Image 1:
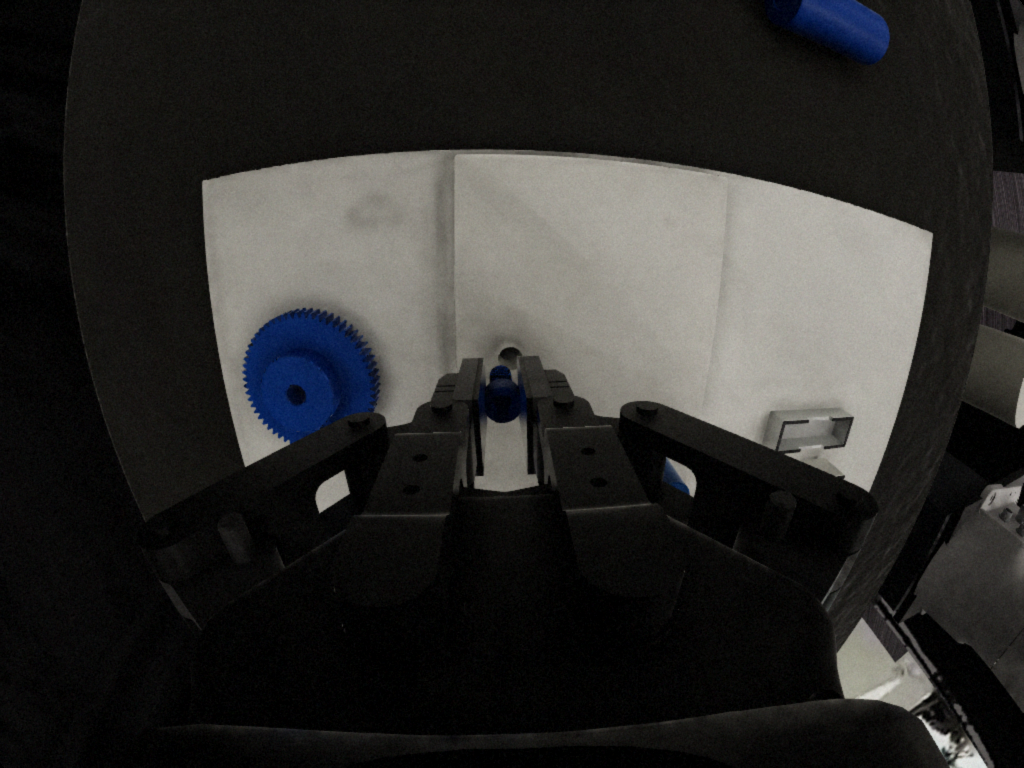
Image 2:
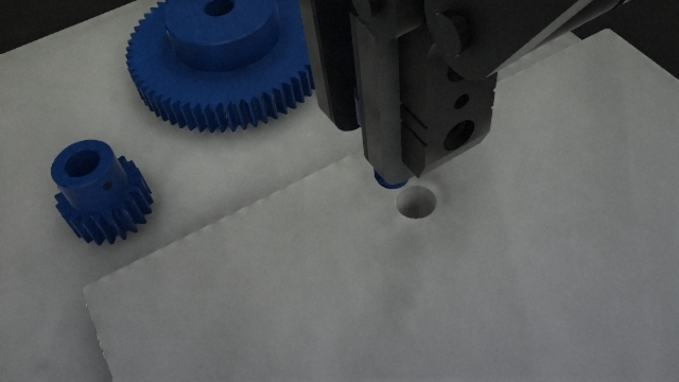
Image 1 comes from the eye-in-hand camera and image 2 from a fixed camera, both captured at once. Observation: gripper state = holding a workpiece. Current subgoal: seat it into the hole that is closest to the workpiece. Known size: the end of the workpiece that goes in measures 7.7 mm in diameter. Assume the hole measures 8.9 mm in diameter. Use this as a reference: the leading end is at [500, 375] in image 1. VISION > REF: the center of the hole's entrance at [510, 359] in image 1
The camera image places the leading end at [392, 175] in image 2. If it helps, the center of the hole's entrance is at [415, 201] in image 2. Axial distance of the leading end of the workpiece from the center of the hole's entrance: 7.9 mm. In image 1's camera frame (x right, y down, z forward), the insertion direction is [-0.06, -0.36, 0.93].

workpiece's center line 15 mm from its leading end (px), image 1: [501, 391]
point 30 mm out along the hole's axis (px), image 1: [515, 388]
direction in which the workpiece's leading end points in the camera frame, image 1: [-0.05, -0.37, 0.93]
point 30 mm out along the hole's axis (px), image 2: [415, 109]
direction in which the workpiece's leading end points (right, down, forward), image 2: [0.10, 0.59, 0.80]
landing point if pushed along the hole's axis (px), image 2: [393, 196]
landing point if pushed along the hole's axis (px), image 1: [499, 368]
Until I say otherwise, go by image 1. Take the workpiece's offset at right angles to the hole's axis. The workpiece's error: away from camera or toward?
Away from the camera.
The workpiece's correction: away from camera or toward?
Toward the camera.
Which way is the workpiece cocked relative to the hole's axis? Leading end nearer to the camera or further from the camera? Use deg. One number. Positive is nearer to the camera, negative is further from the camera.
1
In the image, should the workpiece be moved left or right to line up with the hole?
Right
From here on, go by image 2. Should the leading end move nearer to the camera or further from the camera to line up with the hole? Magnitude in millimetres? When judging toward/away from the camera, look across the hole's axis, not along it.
1.5 mm nearer
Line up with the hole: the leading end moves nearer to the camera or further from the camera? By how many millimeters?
1.5 mm nearer
